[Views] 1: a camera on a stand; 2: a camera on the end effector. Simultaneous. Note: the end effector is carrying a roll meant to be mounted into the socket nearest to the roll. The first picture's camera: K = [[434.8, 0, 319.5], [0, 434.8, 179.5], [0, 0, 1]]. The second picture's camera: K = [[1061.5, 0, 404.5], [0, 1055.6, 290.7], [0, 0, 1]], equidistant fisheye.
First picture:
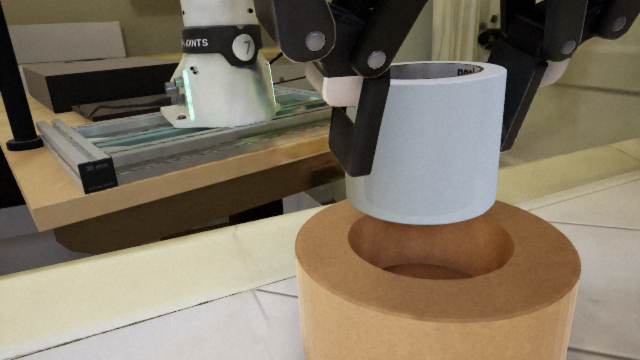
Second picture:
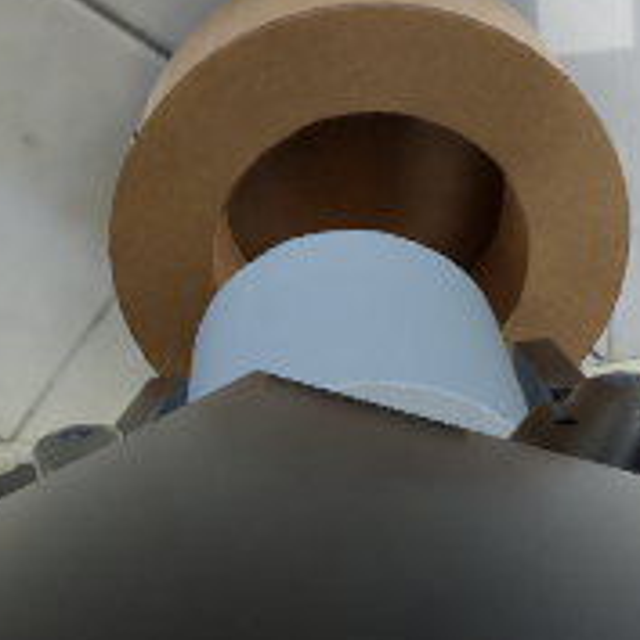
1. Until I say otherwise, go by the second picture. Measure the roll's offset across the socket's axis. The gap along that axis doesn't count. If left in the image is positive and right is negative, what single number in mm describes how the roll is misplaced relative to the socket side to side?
+6.4 mm

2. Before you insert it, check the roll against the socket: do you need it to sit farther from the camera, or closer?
Closer

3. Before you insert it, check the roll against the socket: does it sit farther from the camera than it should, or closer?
Farther
